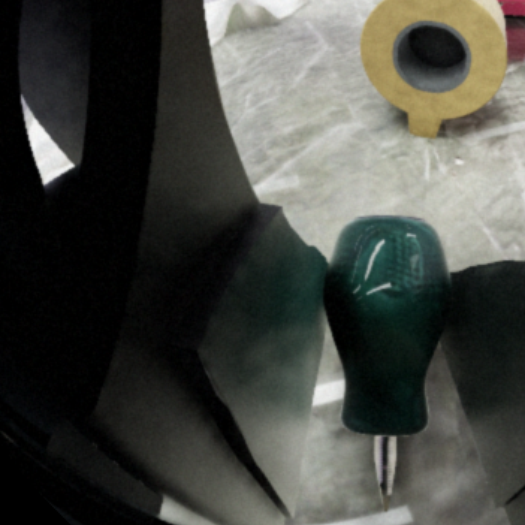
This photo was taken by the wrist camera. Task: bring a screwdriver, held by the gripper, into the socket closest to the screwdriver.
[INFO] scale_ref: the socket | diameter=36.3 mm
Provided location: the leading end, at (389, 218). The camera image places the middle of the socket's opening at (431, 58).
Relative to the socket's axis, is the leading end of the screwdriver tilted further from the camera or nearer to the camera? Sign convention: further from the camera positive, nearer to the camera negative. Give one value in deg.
-25
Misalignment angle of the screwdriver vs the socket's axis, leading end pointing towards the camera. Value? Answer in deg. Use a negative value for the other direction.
25
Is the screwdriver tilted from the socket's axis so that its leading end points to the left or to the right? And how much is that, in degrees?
left, 19°
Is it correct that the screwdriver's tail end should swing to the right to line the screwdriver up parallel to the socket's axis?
no
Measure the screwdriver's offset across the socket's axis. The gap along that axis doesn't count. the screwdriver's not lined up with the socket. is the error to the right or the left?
to the right
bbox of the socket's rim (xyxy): [397, 25, 466, 89]
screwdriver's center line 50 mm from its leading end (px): (386, 389)
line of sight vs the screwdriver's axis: 82°
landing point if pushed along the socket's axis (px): (444, 61)
